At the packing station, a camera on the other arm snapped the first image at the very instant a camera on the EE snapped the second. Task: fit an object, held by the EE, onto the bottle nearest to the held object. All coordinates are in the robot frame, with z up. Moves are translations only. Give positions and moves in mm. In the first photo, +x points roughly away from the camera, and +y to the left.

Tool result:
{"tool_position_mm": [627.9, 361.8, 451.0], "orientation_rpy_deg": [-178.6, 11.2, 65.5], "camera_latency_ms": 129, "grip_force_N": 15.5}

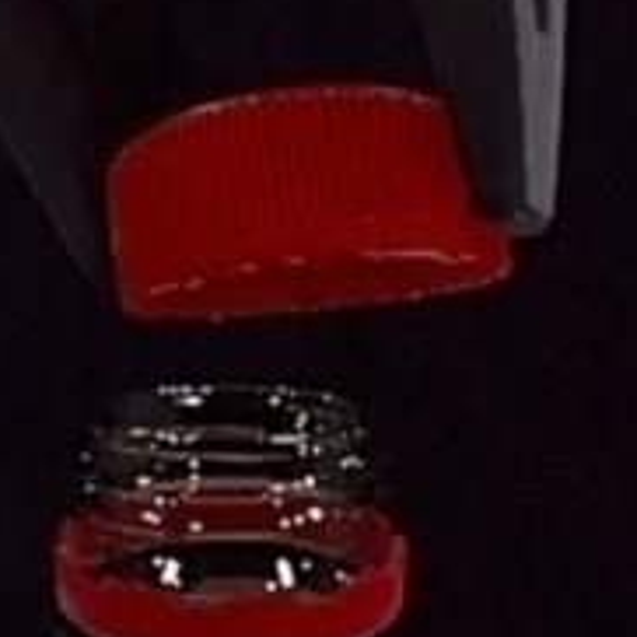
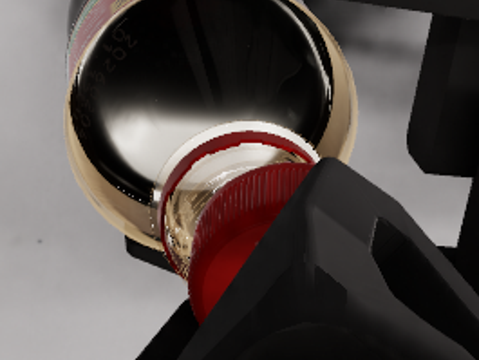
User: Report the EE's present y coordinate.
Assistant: 361.8
